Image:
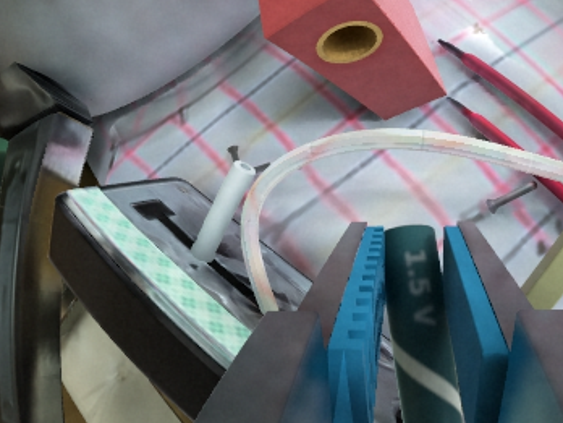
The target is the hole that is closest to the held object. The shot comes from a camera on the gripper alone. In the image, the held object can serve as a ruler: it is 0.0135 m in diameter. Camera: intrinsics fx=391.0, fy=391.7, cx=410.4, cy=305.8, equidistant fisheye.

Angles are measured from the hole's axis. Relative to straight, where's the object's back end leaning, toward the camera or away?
It's leaning toward the camera.
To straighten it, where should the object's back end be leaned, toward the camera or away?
It should be leaned away from the camera.
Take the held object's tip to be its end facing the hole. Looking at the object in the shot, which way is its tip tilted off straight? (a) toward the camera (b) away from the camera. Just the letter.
b
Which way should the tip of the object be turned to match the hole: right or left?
Left
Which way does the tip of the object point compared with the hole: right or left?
Right
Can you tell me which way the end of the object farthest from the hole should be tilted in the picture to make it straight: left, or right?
Right
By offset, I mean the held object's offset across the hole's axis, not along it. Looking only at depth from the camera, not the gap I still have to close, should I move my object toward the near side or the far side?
Toward the near side.
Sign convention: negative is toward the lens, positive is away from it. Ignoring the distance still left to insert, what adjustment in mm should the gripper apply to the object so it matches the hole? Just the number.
-1.7
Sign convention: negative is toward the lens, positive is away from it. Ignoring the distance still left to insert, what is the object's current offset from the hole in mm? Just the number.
1.7
